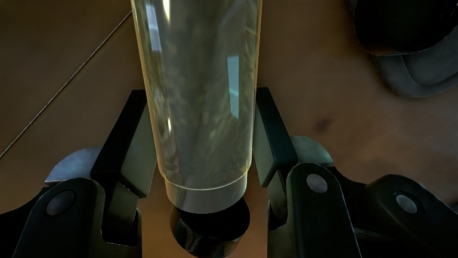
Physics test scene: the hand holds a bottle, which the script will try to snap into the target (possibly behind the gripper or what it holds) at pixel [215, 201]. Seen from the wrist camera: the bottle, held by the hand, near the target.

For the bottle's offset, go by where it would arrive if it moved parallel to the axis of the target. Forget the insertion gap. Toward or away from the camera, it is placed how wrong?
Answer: Too much toward the camera
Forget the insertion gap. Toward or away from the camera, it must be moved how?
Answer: Away from the camera
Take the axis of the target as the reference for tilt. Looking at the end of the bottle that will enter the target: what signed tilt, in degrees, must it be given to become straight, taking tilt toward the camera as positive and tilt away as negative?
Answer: 7°
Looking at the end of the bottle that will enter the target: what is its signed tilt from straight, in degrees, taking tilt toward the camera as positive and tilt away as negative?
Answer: -7°
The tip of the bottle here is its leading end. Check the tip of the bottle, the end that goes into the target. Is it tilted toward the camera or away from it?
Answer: Away from it
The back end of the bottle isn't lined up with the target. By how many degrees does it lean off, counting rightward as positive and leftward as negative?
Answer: -20°
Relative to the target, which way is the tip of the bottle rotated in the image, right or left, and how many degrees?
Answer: Right, 20 degrees
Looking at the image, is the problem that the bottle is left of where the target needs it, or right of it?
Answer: It's left of it.
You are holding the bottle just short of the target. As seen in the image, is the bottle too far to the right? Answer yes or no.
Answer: No
